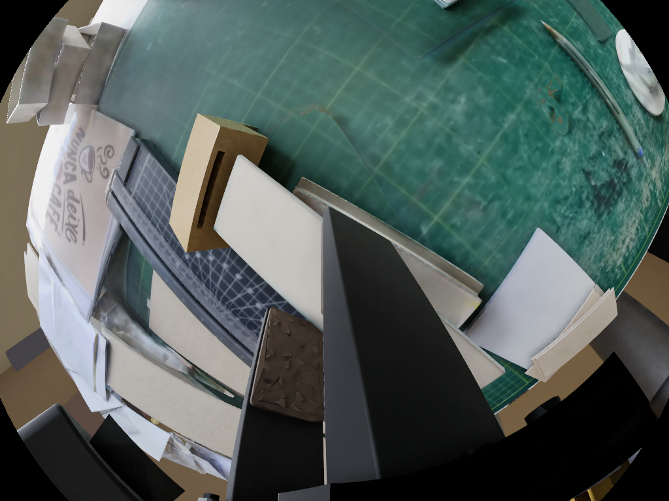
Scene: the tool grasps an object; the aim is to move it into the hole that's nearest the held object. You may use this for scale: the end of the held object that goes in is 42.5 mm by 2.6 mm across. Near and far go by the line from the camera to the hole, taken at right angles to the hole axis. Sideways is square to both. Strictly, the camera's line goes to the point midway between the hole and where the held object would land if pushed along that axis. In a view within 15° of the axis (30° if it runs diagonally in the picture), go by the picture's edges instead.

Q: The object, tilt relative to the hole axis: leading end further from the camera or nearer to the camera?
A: Nearer
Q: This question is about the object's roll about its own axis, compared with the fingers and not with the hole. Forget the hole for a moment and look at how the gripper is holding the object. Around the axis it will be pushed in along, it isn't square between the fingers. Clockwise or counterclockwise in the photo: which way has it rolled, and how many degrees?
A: counterclockwise, 7 degrees
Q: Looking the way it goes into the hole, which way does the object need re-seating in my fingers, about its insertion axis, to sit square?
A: Clockwise
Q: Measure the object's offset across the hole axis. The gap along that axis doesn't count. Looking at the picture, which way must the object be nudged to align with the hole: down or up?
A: Down
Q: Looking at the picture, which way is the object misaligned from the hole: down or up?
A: Up
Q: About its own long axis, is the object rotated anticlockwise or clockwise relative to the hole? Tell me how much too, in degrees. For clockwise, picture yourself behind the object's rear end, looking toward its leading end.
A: Anticlockwise, 5 degrees
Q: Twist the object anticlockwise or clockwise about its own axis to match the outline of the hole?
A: Clockwise
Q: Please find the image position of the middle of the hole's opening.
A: (208, 191)
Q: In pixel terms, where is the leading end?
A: (224, 193)
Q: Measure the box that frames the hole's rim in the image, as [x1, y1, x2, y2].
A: [196, 150, 225, 228]
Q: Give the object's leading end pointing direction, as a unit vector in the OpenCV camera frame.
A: [-0.76, -0.62, 0.20]
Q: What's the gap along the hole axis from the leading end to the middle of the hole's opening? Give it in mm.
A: 11.2 mm
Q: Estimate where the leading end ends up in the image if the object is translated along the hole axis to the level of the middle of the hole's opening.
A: (215, 184)
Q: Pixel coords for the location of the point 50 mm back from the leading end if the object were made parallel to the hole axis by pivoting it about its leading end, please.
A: (287, 255)
